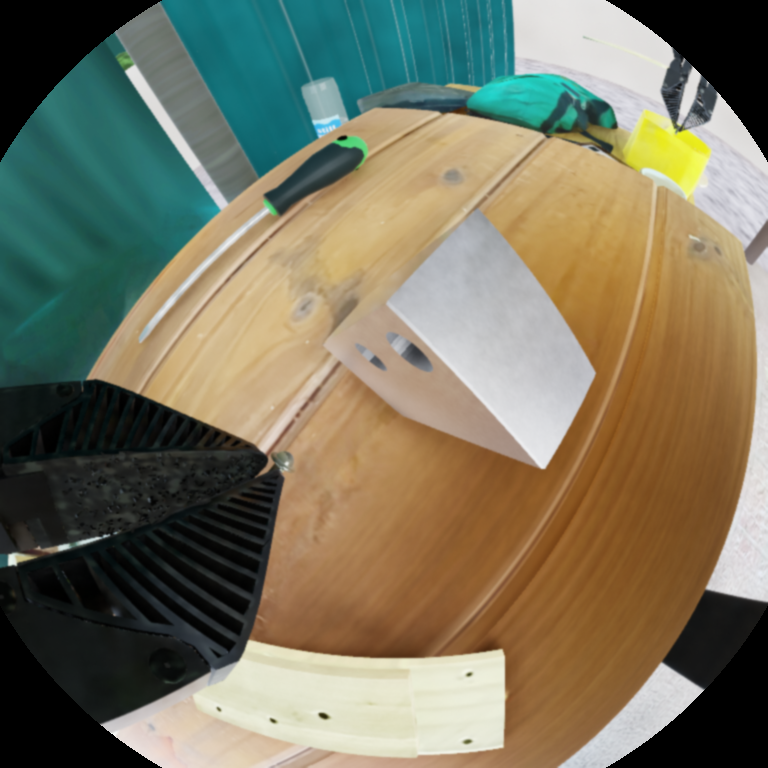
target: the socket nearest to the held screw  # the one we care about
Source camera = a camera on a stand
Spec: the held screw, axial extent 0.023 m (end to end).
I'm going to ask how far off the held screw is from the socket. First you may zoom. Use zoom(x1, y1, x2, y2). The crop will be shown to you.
zoom(230, 270, 430, 470)
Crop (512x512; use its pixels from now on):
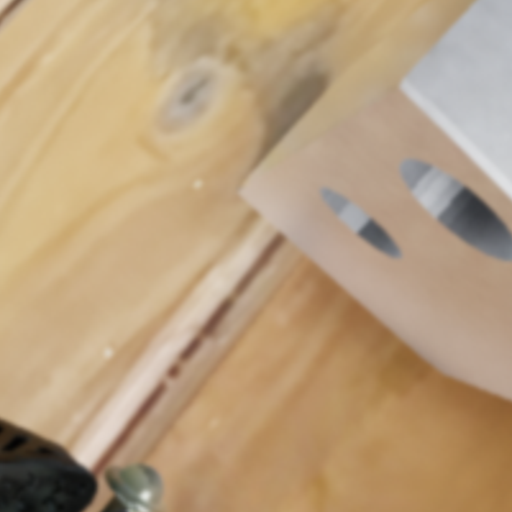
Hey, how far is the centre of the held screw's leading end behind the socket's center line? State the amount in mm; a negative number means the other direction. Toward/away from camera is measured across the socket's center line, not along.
3.8
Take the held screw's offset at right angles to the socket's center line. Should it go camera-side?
Yes.
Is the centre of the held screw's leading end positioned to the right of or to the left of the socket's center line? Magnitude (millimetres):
left, 0.1 mm
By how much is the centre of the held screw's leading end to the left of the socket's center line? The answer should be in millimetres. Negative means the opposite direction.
0.1
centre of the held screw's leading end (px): (154, 469)
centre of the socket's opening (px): (360, 223)
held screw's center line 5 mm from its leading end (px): (126, 504)
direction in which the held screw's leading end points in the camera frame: [0.62, -0.77, 0.14]
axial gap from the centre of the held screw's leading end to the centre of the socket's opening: 33.7 mm
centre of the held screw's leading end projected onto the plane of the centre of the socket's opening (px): (355, 228)
